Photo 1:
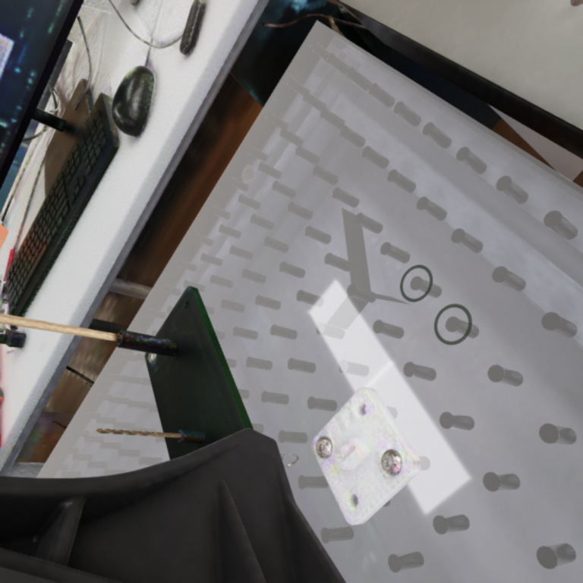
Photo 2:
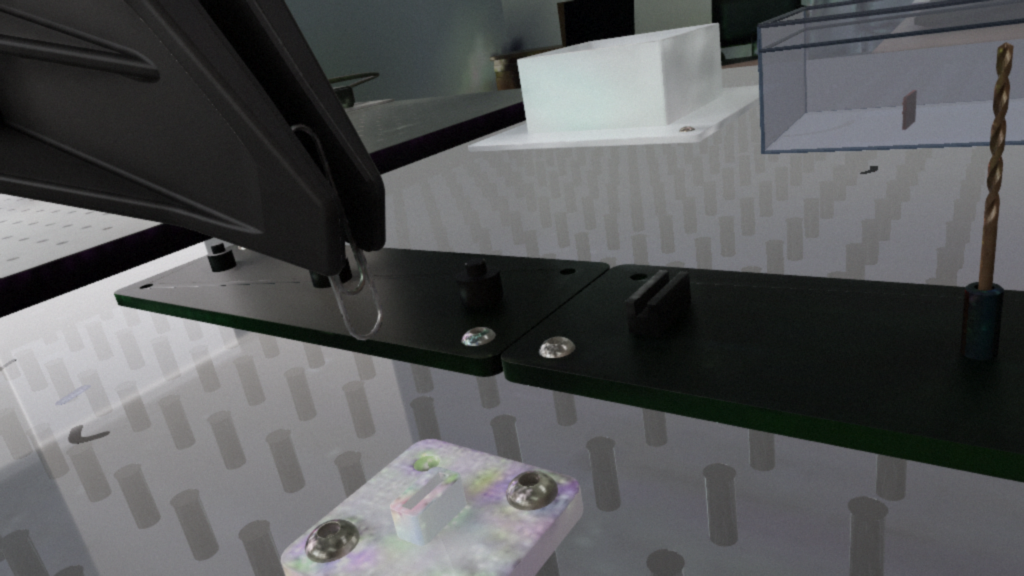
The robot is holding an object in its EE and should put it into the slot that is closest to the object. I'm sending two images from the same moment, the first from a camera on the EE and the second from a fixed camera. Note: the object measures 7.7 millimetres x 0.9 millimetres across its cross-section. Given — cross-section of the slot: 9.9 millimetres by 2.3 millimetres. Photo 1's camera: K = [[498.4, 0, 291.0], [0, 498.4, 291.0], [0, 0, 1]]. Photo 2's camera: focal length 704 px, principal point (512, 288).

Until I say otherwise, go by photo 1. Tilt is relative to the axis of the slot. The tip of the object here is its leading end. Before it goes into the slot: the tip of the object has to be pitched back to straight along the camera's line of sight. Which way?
Toward the lens

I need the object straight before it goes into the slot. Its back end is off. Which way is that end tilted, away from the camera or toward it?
Toward the camera.

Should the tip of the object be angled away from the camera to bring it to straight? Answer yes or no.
no

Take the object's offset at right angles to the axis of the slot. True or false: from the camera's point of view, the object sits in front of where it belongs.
True

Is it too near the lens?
Yes

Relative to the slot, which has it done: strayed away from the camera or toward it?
toward

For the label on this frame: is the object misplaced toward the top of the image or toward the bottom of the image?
Bottom

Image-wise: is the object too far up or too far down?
Too far down

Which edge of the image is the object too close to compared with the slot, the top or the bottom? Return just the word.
bottom
